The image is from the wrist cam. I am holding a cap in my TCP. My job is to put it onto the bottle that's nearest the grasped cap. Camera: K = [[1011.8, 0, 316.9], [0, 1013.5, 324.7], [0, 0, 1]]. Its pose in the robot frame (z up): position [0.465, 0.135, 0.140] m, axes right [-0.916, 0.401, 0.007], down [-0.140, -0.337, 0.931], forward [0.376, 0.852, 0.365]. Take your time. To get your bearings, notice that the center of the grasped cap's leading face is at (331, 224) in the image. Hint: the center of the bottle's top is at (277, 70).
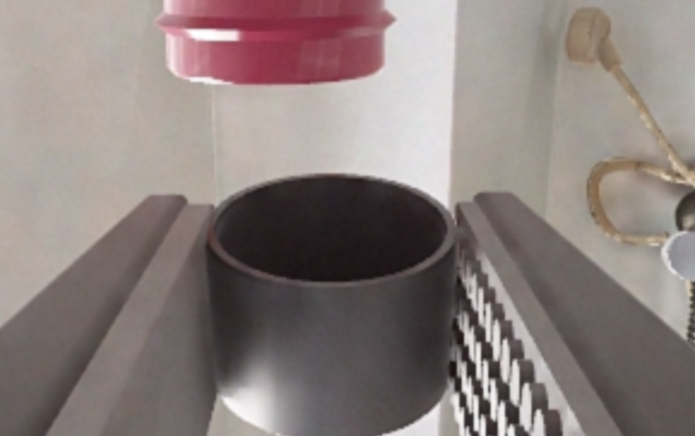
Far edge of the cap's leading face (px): (327, 171)
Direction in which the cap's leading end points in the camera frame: [0.00, -0.85, -0.53]
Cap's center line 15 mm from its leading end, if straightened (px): (331, 360)
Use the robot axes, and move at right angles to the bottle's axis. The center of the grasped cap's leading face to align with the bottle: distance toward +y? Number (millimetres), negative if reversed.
4
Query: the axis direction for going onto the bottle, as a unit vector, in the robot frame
[0.00, 0.00, -1.00]
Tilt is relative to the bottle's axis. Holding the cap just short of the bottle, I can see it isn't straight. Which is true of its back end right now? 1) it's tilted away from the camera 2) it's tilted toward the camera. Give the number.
1
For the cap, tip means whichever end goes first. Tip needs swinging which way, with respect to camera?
Away from the camera.
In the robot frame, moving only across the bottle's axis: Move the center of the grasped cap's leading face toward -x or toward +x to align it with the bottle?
+x
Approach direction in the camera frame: [-0.01, -0.93, -0.36]
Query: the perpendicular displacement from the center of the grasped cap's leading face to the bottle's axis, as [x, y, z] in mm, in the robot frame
[7.7, 4.1, 0.0]
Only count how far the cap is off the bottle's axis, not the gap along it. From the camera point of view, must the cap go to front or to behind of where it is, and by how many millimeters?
To behind, 7 mm
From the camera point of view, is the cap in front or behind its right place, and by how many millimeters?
In front, 7 mm
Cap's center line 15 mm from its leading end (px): (330, 348)
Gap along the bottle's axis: 14 mm
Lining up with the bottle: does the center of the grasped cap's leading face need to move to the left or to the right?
Left
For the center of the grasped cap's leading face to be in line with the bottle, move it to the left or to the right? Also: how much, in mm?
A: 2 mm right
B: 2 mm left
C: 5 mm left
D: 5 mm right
C
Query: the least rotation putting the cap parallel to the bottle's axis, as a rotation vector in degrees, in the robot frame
[10, -5, 0]
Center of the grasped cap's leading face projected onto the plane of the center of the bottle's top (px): (330, 79)
